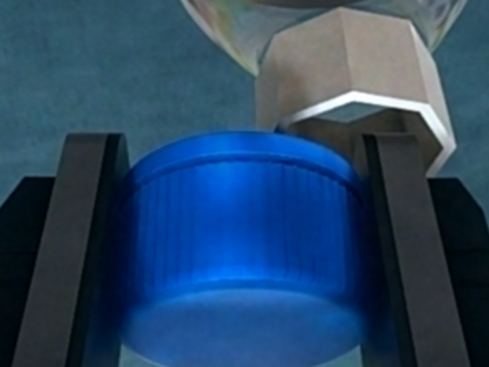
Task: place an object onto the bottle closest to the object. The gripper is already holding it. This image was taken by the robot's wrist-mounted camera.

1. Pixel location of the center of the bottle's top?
(355, 156)
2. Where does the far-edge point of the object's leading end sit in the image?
(251, 252)
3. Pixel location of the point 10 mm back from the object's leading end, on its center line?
(242, 271)
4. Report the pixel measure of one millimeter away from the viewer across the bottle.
4.7
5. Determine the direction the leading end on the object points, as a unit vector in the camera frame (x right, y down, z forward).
[-0.01, -0.77, 0.64]
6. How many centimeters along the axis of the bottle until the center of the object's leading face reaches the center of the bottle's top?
0.4 cm
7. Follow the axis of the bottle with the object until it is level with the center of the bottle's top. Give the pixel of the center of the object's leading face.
(240, 170)
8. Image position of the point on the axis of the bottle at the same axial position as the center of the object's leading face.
(359, 183)
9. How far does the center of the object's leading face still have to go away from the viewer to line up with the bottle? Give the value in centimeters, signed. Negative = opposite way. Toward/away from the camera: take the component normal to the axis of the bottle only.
-0.1
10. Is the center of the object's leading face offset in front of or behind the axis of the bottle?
behind
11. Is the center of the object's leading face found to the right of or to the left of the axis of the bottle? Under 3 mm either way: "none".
left
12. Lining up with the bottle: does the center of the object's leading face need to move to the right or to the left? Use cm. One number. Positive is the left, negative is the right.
-1.5
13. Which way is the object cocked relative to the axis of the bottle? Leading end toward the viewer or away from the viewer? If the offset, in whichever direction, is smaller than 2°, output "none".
toward
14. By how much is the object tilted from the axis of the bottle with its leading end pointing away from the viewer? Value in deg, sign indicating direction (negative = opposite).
-4.2
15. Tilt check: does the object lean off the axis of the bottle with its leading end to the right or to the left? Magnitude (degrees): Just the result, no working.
0.9° right
